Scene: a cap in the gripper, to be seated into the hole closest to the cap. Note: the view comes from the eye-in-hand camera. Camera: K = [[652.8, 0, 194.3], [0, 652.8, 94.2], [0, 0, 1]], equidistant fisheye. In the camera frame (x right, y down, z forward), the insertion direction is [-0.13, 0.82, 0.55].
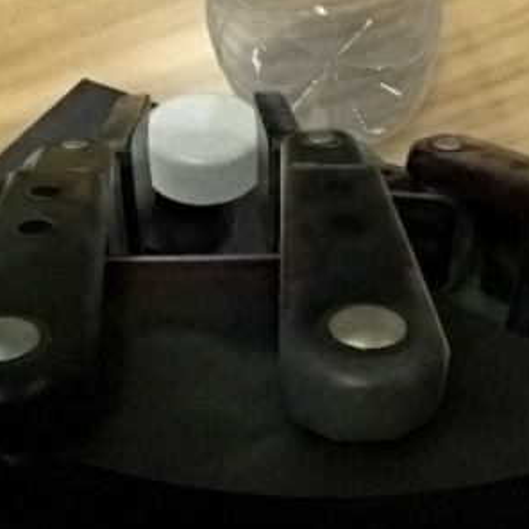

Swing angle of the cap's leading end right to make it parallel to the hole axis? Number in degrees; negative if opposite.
-10
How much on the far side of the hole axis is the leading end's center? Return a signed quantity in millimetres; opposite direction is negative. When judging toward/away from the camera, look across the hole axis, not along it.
+1.0
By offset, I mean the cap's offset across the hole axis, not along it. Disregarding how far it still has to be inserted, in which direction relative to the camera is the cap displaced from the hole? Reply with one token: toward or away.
away
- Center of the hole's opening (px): [180, 213]
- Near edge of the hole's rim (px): [172, 254]
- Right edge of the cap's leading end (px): [263, 166]
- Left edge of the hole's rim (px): [123, 203]
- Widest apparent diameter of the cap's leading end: 117 px
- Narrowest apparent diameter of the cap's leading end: 75 px
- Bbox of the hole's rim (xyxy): [122, 175, 237, 255]
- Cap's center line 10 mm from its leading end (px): [202, 127]
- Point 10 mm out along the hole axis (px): [185, 180]
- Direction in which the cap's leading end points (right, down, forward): [0.04, 0.83, 0.55]
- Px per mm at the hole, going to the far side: 3.0
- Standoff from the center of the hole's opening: 14.5 mm
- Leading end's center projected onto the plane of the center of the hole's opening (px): [196, 212]
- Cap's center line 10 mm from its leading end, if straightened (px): [211, 127]
